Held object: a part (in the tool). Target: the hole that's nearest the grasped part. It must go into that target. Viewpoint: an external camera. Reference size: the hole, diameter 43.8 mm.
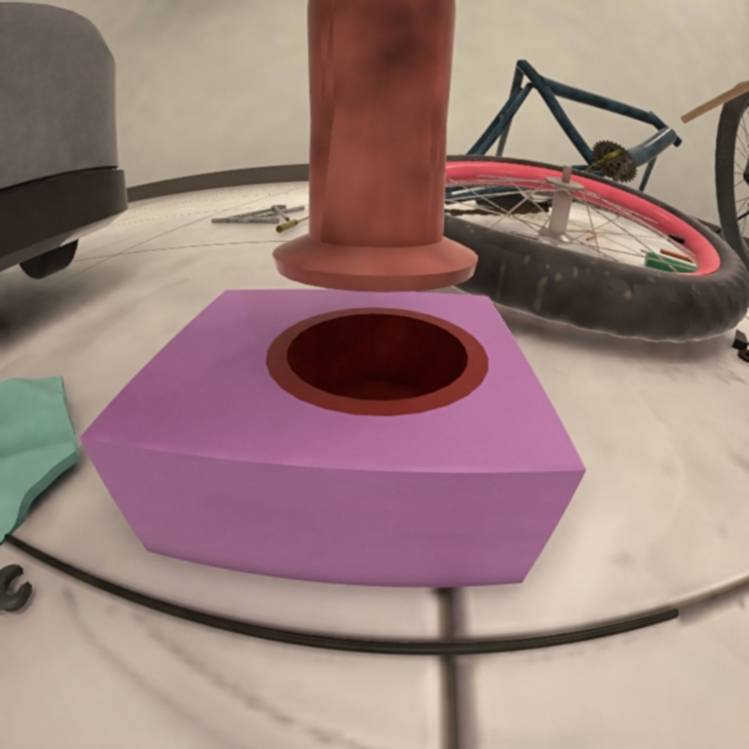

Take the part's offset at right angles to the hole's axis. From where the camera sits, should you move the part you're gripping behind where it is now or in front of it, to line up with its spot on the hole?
Behind
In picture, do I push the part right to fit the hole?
Yes
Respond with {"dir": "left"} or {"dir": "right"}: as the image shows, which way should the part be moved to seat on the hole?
{"dir": "right"}
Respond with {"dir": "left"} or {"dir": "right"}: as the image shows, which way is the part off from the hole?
{"dir": "left"}
